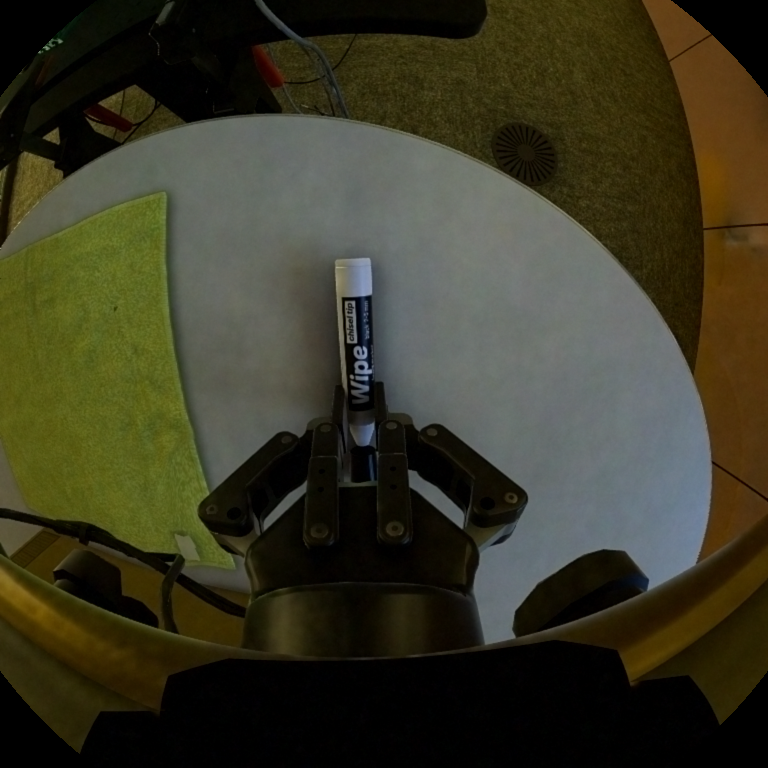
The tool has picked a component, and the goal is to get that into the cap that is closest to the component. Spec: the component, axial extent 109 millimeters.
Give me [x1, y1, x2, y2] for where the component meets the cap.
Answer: [310, 380, 420, 490]
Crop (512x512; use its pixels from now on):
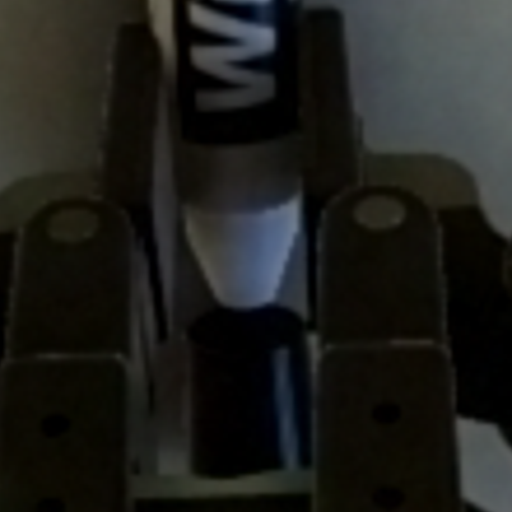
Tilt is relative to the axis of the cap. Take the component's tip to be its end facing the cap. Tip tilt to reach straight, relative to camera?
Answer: 7° toward the camera.
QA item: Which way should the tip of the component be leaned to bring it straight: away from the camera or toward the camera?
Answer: The tip should be leaned 7° toward the camera.
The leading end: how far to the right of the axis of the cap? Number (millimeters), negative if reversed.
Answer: +0.4
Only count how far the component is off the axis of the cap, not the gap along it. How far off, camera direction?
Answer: 3.2 mm too far from the camera.
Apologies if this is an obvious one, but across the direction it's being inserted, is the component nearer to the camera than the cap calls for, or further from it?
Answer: further
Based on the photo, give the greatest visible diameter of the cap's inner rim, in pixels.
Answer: 111 px
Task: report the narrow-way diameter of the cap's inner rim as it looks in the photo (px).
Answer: 49 px
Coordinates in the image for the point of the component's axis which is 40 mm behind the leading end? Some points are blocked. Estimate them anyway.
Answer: (228,12)
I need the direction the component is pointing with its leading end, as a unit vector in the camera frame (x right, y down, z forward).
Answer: [0.03, 0.93, 0.37]
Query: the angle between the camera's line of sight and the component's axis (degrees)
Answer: 58 degrees
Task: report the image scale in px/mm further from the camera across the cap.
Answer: 3.3
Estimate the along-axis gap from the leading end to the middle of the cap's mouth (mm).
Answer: 3.7 mm
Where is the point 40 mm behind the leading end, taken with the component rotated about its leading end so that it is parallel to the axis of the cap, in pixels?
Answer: (225,0)
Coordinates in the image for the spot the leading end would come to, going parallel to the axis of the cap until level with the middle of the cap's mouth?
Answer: (248,317)
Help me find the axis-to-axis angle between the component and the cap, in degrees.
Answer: 7 degrees
